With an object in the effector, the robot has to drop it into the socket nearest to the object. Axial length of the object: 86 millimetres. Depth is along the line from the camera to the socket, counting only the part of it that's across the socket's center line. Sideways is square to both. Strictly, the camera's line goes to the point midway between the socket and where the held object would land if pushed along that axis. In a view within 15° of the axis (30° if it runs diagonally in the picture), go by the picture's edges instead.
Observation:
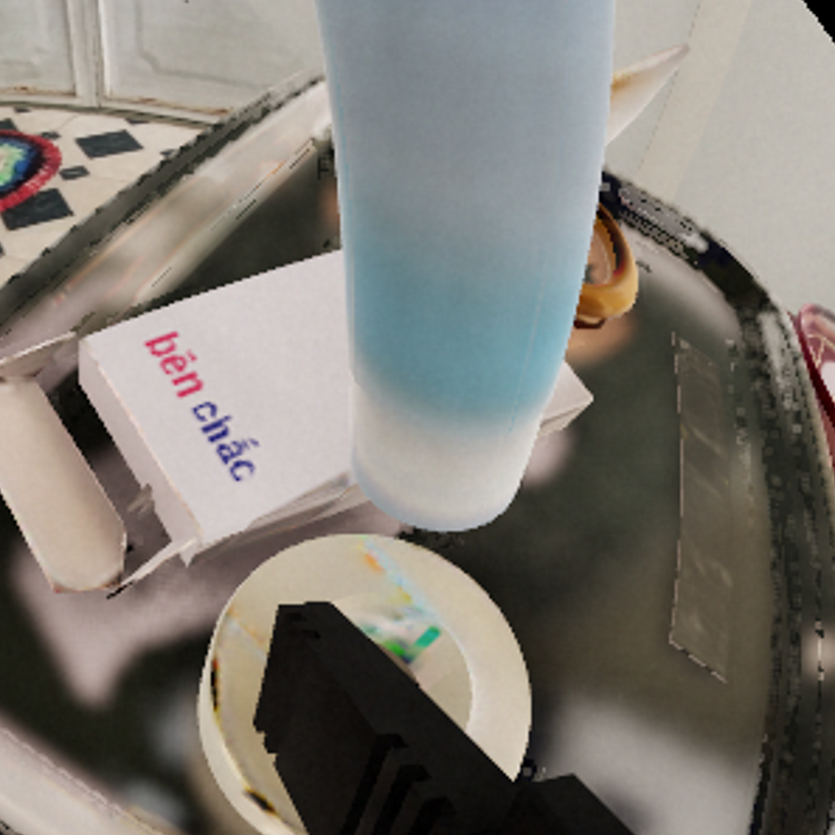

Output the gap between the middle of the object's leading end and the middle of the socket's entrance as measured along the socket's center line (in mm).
25.2 mm

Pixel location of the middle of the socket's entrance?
(383, 683)

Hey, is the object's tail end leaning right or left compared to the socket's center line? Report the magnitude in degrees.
Left, 12°

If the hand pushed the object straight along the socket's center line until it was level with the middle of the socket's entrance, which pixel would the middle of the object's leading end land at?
(374, 559)

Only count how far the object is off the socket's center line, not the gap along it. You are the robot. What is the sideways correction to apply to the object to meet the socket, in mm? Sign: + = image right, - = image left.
+12.4 mm

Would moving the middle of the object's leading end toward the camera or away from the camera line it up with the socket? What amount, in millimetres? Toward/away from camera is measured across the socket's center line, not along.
Toward, 14.5 mm

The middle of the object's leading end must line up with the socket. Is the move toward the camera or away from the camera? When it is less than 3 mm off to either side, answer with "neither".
Toward

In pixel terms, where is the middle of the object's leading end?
(436, 455)
